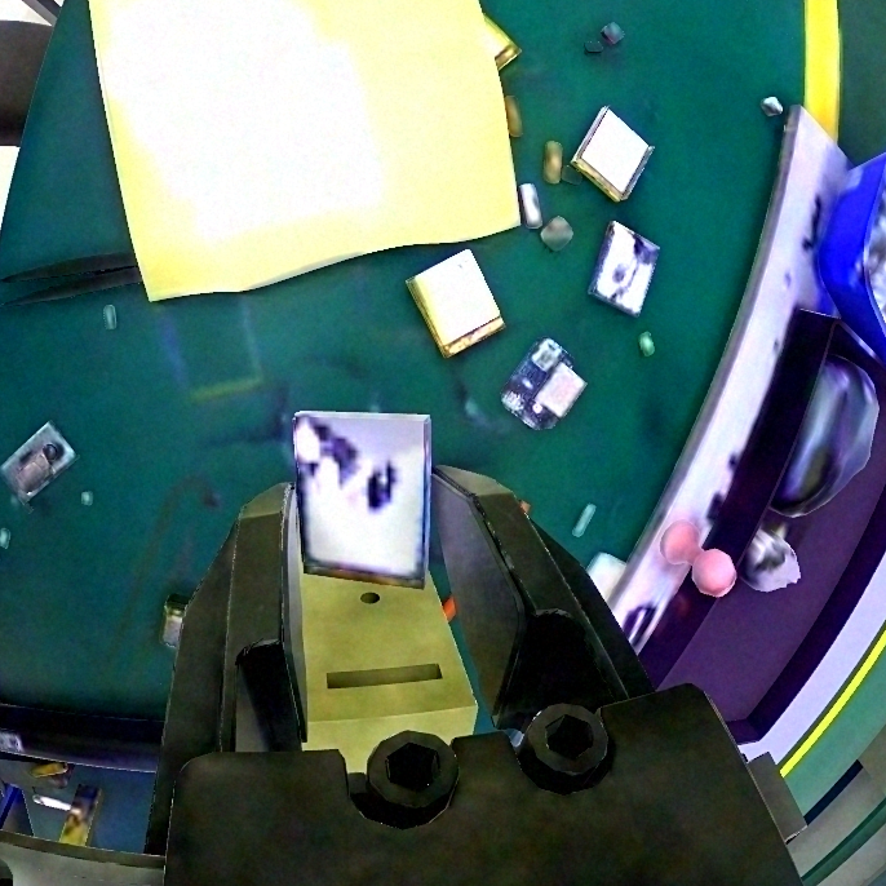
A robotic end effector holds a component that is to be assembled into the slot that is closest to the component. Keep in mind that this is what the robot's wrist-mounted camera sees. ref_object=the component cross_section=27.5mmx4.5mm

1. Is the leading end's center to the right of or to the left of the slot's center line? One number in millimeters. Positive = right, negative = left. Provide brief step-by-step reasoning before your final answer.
Leading end at (363, 578), slot at (384, 676)
Gap along the axis ≈ 31.2 mm
Pushed straight in, it lands at (364, 678)
Its miss has a component of 19.6 px left
Scale that way ≈ 3.98 px/mm
Offset = 19.6 / 3.98 = 4.9 mm
Answer: -4.9

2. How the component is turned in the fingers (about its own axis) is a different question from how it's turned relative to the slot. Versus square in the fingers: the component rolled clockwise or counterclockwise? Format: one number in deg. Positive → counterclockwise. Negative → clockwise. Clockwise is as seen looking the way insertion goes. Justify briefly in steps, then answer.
Across its leading end, its midline runs from (306, 570) to (425, 585)
Square in the fingers, that would run from (301, 581) to (425, 573)
So it's rolled about 24° clockwise
Answer: -24

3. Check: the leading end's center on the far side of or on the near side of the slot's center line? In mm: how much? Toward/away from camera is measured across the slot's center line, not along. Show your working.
Leading end at (363, 578), slot at (384, 676)
Gap along the axis ≈ 31.2 mm
Pushed straight in, it lands at (364, 678)
Its miss has a component of 1.6 px to the near side
Scale that way ≈ 2.76 px/mm
Offset = 1.6 / 2.76 = 0.6 mm
Answer: near side, 0.6 mm

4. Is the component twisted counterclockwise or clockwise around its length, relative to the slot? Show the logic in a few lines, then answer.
Across its leading end, its midline runs from (306, 570) to (425, 585)
Matched to the slot, that would run from (301, 581) to (425, 573)
So it's rolled about 23° clockwise
Answer: clockwise

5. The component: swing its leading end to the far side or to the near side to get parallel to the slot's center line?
far side

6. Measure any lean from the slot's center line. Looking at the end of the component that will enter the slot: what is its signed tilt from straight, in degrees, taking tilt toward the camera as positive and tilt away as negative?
6°

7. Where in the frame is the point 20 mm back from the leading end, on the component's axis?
(362, 492)

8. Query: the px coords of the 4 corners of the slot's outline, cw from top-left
(326, 672), (438, 662), (442, 678), (327, 689)

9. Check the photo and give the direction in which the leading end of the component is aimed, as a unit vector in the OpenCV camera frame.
[0.05, 0.97, 0.25]

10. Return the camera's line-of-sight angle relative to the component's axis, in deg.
61°

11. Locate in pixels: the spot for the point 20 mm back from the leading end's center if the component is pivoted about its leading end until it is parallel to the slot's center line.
(362, 496)
